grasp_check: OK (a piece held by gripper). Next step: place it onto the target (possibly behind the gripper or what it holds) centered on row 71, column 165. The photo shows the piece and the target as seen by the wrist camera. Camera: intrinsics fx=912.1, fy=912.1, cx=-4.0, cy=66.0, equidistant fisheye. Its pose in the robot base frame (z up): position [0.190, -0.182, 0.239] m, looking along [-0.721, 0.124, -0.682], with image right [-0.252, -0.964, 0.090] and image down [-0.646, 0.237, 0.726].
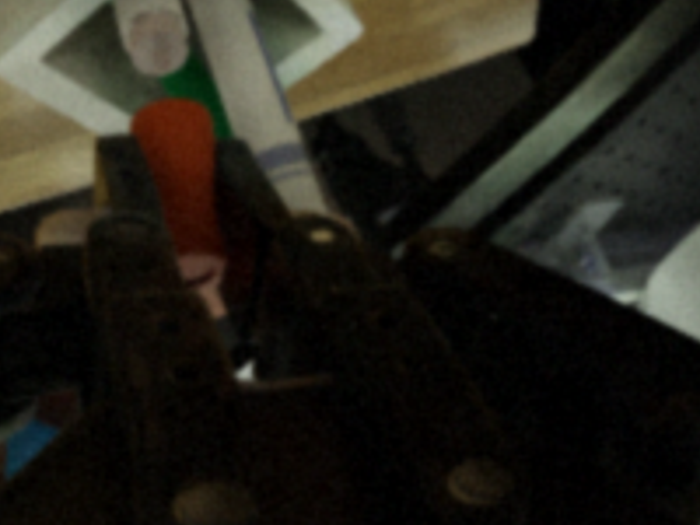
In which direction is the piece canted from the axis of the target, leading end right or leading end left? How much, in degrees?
5.8° right
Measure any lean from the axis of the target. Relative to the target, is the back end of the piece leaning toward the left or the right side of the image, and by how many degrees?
Toward the left side, 5.8 degrees
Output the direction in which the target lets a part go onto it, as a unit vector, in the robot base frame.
[0.00, 0.00, -1.00]
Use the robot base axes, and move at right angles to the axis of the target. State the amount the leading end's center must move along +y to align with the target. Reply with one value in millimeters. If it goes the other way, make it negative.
-2.0
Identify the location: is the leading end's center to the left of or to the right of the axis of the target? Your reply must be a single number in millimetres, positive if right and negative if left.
-1.8
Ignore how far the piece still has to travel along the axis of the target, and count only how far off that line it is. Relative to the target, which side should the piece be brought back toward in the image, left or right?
Right
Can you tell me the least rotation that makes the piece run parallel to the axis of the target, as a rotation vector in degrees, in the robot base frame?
[6, -1, 0]
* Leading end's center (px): (170, 124)
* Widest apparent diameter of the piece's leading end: 83 px
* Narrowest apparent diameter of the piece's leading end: 52 px
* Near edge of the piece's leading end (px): (163, 98)
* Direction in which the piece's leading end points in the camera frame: [0.02, -0.73, 0.68]
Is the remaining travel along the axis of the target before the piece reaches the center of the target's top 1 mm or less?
No
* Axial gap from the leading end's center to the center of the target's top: 15.6 mm
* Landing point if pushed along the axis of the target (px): (153, 65)
